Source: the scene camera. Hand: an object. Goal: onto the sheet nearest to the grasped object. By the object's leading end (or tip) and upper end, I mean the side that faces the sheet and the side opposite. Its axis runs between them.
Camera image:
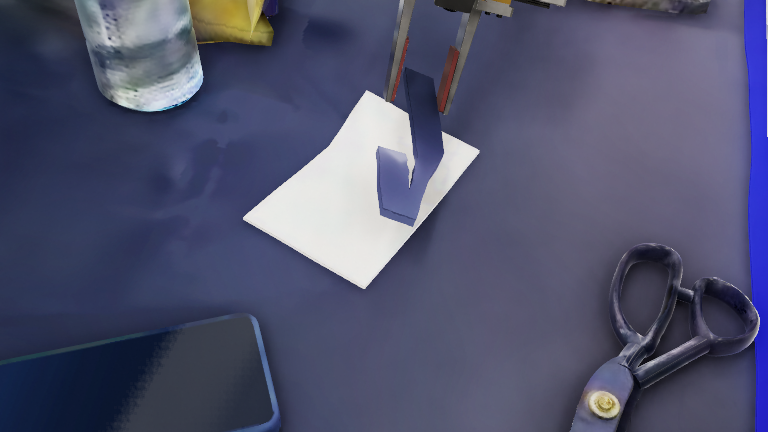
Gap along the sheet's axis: 37.1 mm

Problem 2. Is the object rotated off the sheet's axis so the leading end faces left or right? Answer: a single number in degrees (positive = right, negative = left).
-13
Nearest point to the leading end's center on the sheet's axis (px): (368, 136)

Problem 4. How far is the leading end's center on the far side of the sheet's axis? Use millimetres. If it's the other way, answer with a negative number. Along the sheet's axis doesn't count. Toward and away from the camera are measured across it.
-6.0
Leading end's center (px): (412, 145)
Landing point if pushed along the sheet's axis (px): (408, 186)
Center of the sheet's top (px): (367, 177)
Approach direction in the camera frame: [-0.05, 0.70, 0.71]

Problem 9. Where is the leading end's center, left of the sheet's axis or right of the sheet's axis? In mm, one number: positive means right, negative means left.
29.1

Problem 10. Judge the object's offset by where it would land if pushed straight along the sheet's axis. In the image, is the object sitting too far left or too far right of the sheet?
Right
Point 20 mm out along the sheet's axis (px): (367, 155)
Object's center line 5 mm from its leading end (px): (414, 139)
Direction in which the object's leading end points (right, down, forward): [-0.27, 0.67, 0.70]
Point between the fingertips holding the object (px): (415, 103)
